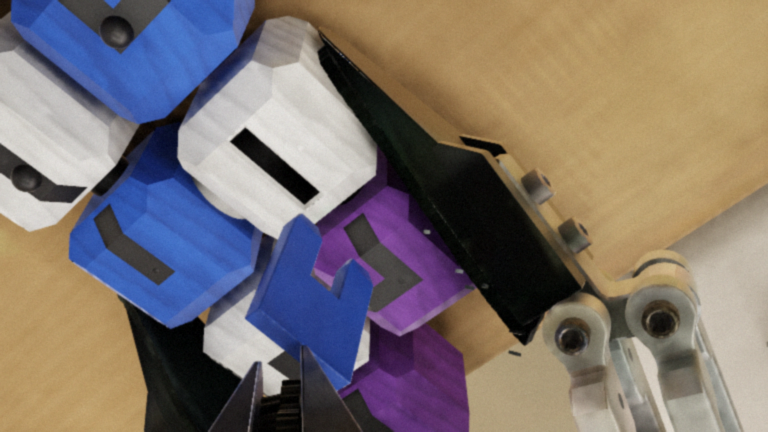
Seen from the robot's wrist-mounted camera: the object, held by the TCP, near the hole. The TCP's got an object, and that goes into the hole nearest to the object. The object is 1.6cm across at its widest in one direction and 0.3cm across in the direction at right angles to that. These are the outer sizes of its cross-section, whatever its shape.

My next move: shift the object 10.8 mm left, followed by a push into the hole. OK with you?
Not yet. Tilt the object's tail end 8 deg right and 3 deg towards the camera, pivoting on its leading end. Then make that move, and guide it straight in.
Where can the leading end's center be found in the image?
(333, 244)
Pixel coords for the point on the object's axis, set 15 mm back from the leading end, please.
(311, 312)
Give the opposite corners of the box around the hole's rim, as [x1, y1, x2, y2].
[229, 128, 319, 206]
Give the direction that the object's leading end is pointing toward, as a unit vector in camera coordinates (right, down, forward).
[0.14, -0.57, 0.81]
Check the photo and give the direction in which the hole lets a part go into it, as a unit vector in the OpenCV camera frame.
[0.00, -0.56, 0.83]
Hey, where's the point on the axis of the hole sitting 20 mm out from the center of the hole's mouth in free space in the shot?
(258, 239)
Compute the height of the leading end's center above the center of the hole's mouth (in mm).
17.7
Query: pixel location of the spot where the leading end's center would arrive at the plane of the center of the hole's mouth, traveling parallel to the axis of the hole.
(339, 181)
